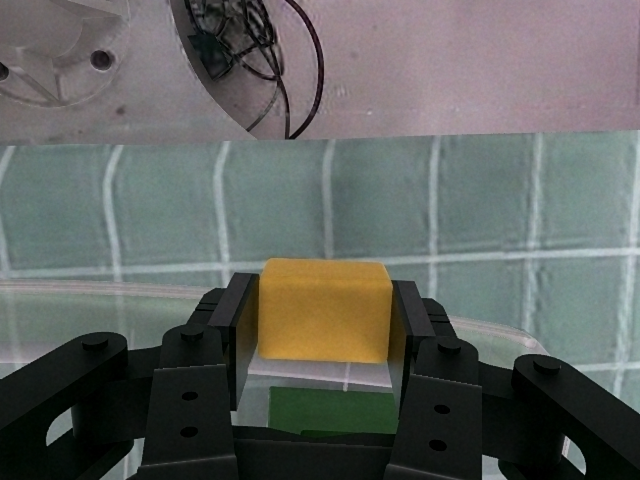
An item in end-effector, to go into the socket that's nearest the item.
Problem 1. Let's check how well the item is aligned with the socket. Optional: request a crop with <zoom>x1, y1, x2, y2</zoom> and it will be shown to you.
<zoom>50, 90, 440, 480</zoom>
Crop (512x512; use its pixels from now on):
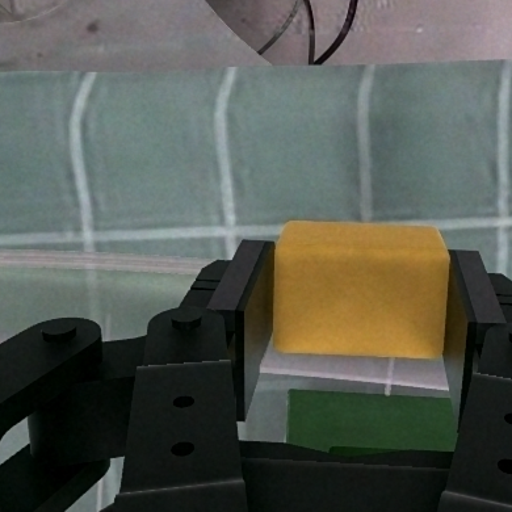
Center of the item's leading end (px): (357, 337)
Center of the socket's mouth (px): (409, 476)
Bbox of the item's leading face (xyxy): [272, 315, 443, 362]
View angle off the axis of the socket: 58°
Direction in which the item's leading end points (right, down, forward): [-0.04, 0.98, 0.20]
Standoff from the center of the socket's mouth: 33 mm
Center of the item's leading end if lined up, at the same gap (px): (425, 344)
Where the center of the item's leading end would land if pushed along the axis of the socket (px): (344, 469)
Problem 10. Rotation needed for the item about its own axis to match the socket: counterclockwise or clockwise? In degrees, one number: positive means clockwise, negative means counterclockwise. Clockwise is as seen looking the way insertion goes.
-4
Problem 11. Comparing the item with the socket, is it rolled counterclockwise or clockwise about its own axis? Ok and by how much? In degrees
4° clockwise
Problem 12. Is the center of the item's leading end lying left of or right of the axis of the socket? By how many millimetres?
15 mm left
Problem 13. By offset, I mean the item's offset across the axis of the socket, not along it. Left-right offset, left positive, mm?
15 mm
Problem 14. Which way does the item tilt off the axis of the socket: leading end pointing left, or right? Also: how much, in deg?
3° right
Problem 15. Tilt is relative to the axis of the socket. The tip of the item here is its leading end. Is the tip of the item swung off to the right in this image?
Yes.
